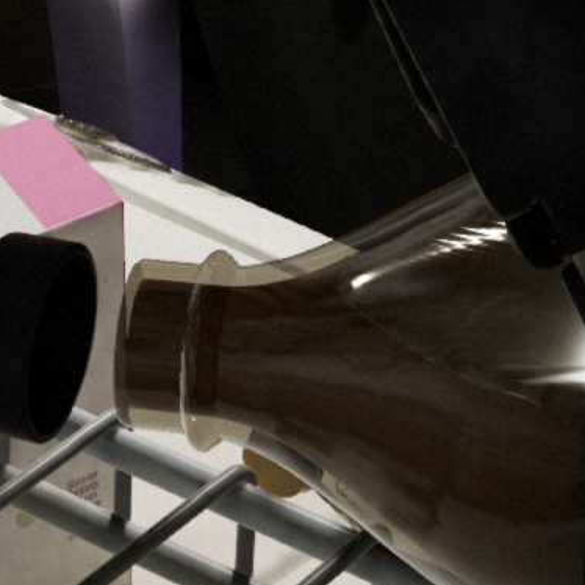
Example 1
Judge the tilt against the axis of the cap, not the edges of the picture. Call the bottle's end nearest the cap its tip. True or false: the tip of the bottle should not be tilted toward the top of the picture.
False
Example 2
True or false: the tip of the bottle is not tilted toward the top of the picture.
True
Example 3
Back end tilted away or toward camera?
away
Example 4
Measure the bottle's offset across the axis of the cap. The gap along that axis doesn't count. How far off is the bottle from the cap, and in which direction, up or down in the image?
2.2 mm up
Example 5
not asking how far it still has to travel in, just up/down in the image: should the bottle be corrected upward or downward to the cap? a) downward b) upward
a
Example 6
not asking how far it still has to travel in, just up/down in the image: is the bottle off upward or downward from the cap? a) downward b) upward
b
